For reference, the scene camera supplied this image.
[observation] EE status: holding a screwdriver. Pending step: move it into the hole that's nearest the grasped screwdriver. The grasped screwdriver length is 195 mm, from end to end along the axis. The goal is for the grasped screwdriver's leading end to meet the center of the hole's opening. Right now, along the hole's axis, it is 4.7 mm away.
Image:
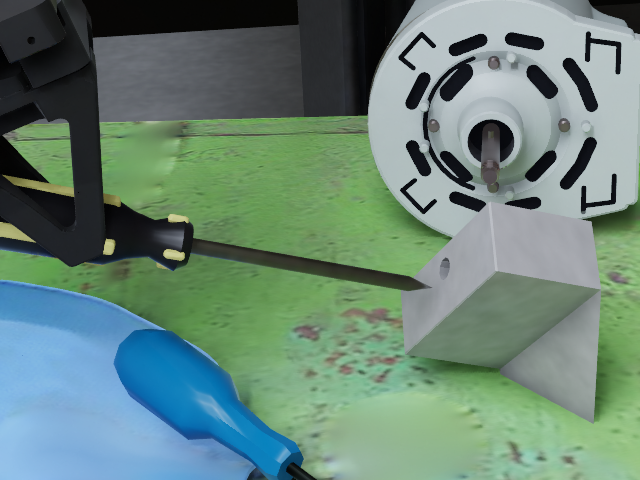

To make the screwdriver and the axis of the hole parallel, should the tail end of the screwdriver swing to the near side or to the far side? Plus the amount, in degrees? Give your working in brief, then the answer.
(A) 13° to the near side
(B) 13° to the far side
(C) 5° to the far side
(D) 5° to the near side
If it were straight, the screwdriver would be seen about 65° from end-on
It's seen about 70° from end-on
Its tail end leans 70 - 65 = 5° to the far side, so its leading end points to the near side
Answer: D
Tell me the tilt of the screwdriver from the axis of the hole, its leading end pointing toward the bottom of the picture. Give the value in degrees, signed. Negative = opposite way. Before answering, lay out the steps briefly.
Leading end at (432, 287)
50 mm back along its center line: (309, 266)
If it were straight, that would be at (313, 267)
The difference has a component of 0.6 px toward the top of the picture
At about 2.65 px/mm, that's 0.6 / 2.65 = 0.2 mm
Its tail end leans asin(0.2 / 50) = 0° that way
Answer: 0
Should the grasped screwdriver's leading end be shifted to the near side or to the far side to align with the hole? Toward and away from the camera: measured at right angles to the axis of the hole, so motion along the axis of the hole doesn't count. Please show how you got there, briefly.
Leading end at (432, 287), hole at (444, 268)
Gap along the axis ≈ 4.7 mm
Pushed straight in, it lands at (443, 289)
Its miss has a component of 2.4 px to the near side
Scale that way ≈ 1.12 px/mm
Offset = 2.4 / 1.12 = 2.1 mm
Answer: far side
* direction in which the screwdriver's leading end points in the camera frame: [0.95, 0.17, 0.26]
